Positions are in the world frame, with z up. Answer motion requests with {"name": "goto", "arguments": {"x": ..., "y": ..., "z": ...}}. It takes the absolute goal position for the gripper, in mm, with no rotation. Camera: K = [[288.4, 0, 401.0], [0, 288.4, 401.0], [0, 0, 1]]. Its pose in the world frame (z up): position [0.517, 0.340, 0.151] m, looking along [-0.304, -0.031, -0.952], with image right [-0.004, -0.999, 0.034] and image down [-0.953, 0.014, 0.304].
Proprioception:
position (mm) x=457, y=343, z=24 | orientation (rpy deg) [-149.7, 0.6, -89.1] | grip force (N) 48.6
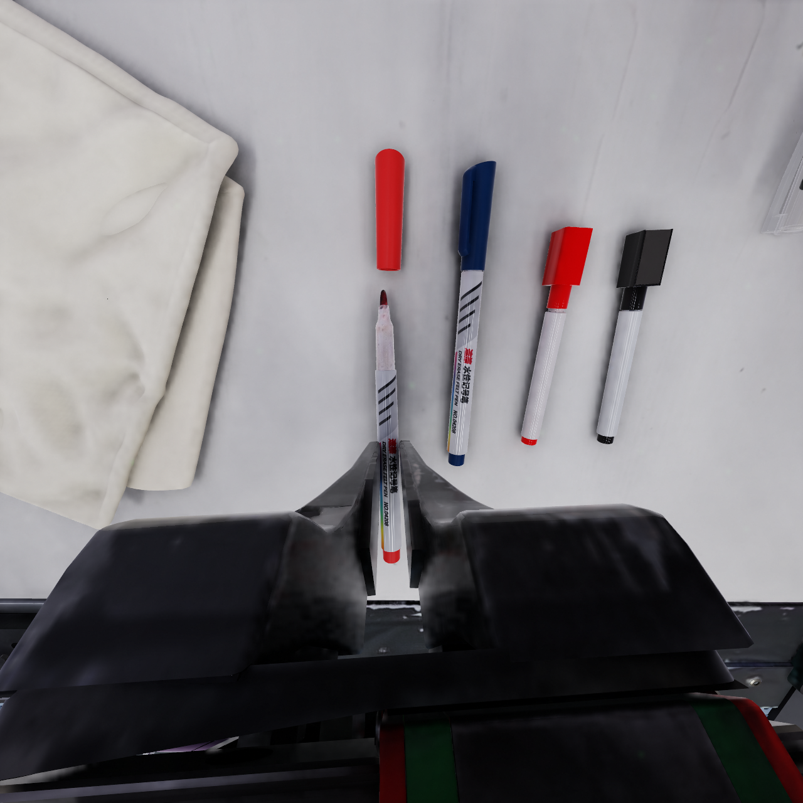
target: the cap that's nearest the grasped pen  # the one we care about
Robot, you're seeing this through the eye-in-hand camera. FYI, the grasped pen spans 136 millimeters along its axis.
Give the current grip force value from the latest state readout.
48.6 N

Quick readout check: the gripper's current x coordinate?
457

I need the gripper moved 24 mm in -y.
{"name": "goto", "arguments": {"x": 457, "y": 319, "z": 24}}
